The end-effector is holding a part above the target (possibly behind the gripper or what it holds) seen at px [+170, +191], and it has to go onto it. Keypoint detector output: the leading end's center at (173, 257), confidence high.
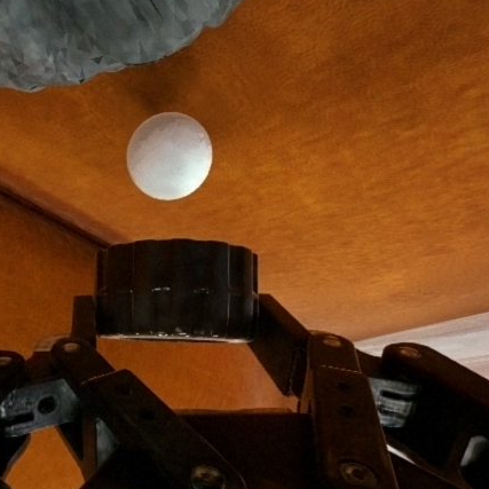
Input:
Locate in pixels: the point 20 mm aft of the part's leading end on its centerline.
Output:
(172, 309)
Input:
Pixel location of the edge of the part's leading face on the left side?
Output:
(95, 258)
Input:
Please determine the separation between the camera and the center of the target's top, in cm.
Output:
18.8 cm
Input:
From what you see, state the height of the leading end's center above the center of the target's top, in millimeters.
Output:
33.6
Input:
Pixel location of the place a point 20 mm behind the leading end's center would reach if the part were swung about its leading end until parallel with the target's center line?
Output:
(175, 306)
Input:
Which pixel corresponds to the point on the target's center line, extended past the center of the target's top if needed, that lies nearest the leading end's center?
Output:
(174, 261)
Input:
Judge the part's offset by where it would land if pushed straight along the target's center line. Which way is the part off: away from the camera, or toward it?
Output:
toward
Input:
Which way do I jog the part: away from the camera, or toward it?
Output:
away
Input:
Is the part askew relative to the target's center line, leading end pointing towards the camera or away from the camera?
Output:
Towards
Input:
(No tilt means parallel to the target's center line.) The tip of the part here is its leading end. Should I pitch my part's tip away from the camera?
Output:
Yes.
